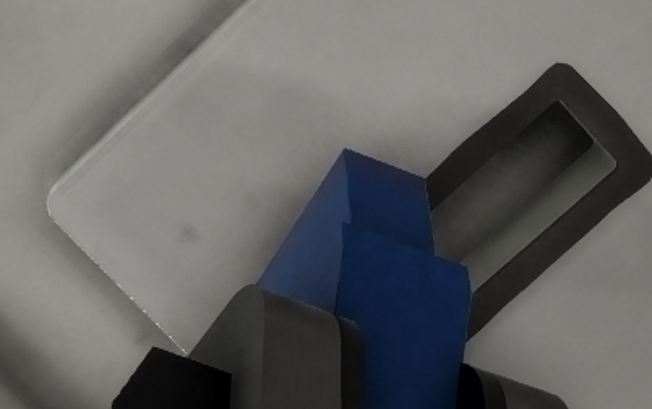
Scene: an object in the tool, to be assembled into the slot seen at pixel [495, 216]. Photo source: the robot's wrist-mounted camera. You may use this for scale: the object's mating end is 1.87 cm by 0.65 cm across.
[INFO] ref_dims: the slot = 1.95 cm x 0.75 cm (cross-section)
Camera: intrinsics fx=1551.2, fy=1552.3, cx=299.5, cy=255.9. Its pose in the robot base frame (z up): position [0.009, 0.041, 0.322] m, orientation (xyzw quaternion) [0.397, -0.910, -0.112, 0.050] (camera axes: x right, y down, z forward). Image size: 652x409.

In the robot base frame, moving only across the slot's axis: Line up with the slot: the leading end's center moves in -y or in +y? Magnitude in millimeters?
-y, 10.4 mm
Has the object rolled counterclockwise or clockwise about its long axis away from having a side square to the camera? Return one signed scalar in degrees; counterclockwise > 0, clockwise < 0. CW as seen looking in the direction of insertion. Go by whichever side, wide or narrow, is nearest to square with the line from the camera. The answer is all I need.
-29
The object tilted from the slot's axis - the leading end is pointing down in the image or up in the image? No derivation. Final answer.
up
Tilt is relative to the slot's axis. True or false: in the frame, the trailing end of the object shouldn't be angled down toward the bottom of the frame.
True
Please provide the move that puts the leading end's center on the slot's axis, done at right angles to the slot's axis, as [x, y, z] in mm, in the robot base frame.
[-8.2, -10.4, 0.0]
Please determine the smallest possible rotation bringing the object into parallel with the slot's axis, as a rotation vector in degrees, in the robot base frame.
[19, 22, 0]
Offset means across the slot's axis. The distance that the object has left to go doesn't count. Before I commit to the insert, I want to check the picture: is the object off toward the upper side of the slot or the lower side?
It's off toward the lower side in the picture.
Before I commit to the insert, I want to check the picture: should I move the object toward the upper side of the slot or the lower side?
Move it toward the upper side in the picture.
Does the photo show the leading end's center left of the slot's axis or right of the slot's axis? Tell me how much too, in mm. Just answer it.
left, 13.2 mm
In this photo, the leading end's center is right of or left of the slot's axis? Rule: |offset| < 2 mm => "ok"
left
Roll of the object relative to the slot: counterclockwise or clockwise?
counterclockwise
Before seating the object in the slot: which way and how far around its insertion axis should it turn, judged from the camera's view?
clockwise 21°
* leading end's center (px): [325, 250]
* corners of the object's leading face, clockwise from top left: [344, 146], [426, 176], [308, 343], [232, 319]
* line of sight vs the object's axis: 43 degrees
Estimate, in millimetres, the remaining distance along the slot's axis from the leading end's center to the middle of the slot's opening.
Unclear from nearly end-on: probably 4 to 17 mm. A side view would settle it.
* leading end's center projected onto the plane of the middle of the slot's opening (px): [324, 230]
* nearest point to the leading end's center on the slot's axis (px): [506, 236]
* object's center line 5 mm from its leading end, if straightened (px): [326, 268]
